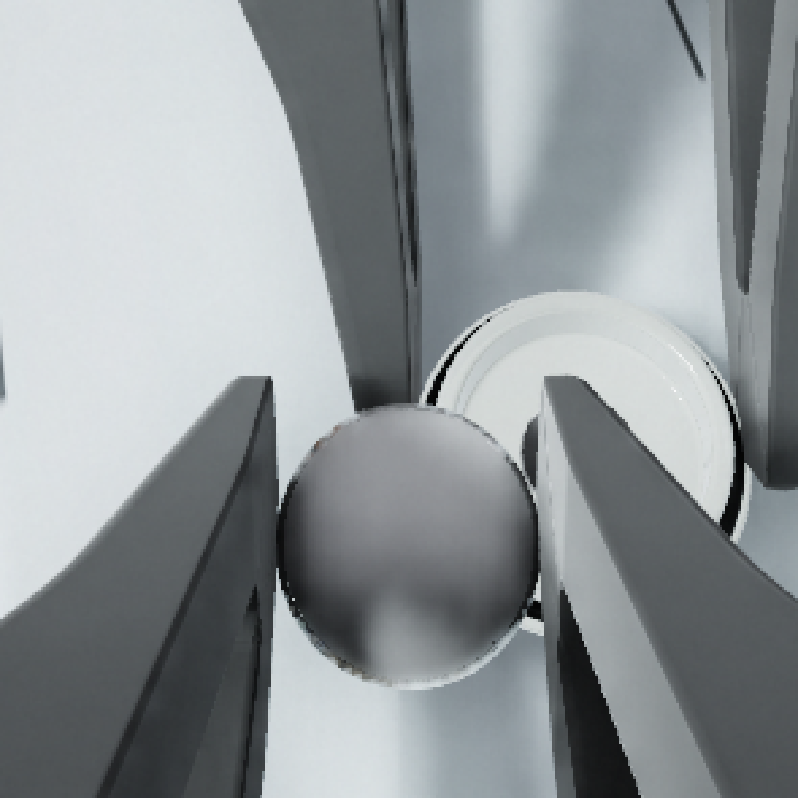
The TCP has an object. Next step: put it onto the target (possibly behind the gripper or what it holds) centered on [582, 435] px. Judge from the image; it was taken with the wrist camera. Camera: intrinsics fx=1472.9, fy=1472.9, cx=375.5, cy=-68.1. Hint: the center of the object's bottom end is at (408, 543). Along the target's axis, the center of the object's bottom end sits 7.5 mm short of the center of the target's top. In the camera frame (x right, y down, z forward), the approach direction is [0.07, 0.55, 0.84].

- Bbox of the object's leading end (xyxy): [278, 409, 537, 689]
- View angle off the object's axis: 5°
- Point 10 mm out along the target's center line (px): (588, 402)
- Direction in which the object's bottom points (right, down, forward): [0.02, 0.46, 0.89]
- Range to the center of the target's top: 13.2 cm
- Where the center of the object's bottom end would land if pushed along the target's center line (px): (412, 562)
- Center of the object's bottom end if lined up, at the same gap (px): (587, 410)

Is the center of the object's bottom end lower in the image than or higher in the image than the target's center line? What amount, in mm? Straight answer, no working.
Lower, 9.8 mm

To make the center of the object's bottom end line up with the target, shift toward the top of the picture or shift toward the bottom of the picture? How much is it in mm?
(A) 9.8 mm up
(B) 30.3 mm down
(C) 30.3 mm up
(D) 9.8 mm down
A

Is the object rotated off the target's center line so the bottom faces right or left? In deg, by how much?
Left, 3°

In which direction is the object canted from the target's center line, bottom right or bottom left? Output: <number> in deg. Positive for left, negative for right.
+3

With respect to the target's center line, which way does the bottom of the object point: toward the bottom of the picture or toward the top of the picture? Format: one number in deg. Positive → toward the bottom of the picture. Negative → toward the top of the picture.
-6

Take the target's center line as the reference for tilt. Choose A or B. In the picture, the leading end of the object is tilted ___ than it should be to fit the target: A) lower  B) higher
B
